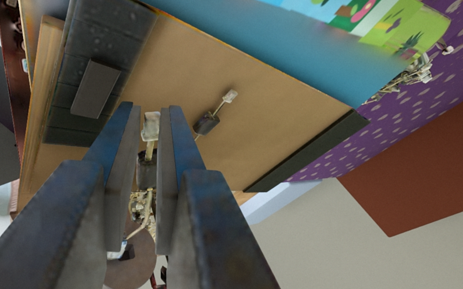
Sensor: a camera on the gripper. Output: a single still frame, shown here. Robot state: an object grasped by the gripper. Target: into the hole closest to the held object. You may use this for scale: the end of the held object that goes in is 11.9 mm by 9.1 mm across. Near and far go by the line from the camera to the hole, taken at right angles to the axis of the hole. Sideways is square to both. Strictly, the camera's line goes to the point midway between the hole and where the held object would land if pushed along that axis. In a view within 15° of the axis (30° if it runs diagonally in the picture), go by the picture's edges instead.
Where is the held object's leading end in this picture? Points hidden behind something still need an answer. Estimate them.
(113, 253)
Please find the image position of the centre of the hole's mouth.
(126, 252)
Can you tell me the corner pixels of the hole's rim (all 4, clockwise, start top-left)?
(116, 246), (133, 243), (135, 258), (118, 261)
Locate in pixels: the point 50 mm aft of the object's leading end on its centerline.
(123, 222)
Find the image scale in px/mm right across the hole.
1.2
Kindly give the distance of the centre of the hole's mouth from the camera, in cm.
21.0 cm
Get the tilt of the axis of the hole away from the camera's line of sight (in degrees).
19°
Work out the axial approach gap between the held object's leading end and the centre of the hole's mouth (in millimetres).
0.6 mm
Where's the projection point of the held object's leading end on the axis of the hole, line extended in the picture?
(126, 252)
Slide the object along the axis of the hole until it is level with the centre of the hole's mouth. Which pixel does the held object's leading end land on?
(113, 253)
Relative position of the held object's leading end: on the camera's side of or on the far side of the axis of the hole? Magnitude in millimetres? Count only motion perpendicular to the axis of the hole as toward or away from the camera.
camera's side, 6.2 mm
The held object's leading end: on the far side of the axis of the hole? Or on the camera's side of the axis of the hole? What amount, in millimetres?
camera's side, 6.2 mm
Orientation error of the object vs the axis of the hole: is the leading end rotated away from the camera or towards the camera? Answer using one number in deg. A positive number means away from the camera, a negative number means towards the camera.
-3
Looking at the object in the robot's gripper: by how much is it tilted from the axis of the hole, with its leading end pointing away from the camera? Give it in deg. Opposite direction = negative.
-3
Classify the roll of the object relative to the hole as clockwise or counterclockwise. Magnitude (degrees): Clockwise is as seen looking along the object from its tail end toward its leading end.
counterclockwise, 1°
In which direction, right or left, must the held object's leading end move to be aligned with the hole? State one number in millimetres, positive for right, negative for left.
7.8
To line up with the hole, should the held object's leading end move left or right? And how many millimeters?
right, 7.8 mm
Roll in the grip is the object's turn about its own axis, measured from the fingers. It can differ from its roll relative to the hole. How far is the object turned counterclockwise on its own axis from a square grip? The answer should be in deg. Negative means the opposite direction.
18
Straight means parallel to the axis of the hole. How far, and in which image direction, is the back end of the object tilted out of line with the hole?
5° to the left
